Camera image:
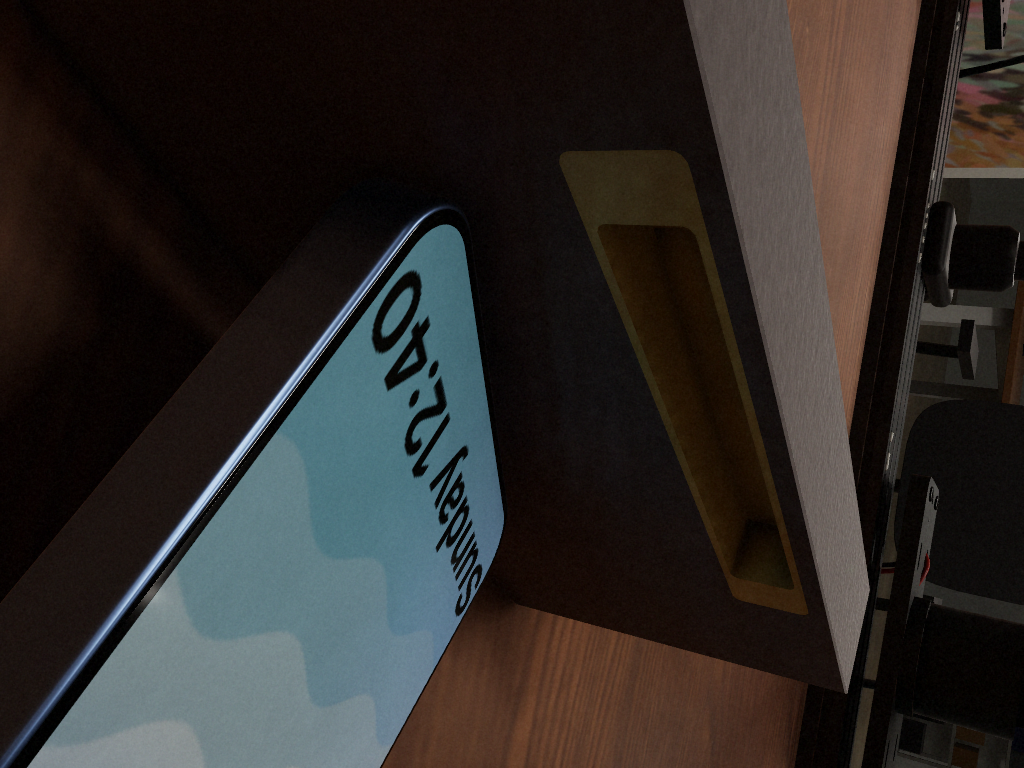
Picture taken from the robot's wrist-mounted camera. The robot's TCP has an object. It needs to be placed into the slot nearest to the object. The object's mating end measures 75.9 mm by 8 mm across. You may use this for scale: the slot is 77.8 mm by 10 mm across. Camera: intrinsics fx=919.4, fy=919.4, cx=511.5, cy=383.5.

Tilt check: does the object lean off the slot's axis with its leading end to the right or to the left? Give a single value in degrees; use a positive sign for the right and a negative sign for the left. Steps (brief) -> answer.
Leading end at (467, 383)
30 mm back along its center line: (332, 595)
If it were straight, that would be at (355, 608)
The difference has a component of 25.1 px to the left
At about 9.28 px/mm, that's 25.1 / 9.28 = 2.7 mm
Its rear end leans asin(2.7 / 30) = 5° that way, so its leading end points to the right
=> +5
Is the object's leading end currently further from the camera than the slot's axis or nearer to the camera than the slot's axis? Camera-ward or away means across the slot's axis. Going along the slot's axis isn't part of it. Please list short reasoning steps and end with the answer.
Leading end at (467, 383), slot at (717, 449)
Gap along the axis ≈ 6.3 mm
Pushed straight in, it lands at (487, 343)
Its miss has a component of 10.5 px nearer to the camera
Scale that way ≈ 3.94 px/mm
Offset = 10.5 / 3.94 = 2.7 mm
=> Nearer
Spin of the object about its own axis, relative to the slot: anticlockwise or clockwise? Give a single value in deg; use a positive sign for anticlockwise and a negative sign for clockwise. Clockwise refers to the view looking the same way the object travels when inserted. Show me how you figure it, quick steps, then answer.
Across its leading end, its midline runs from (439, 372) to (496, 395)
Matched to the slot, that would run from (441, 378) to (494, 389)
So it's rolled about 17° clockwise
=> -17
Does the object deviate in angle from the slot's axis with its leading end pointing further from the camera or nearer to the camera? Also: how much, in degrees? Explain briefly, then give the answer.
Leading end at (467, 383)
30 mm back along its center line: (332, 595)
If it were straight, that would be at (355, 608)
The difference has a component of 1.8 px nearer to the camera
At about 2.48 px/mm, that's 1.8 / 2.48 = 0.7 mm
Its rear end leans asin(0.7 / 30) = 1° that way, so its leading end points further from the camera
=> Further, 1°
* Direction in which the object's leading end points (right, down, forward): [0.46, -0.75, 0.48]
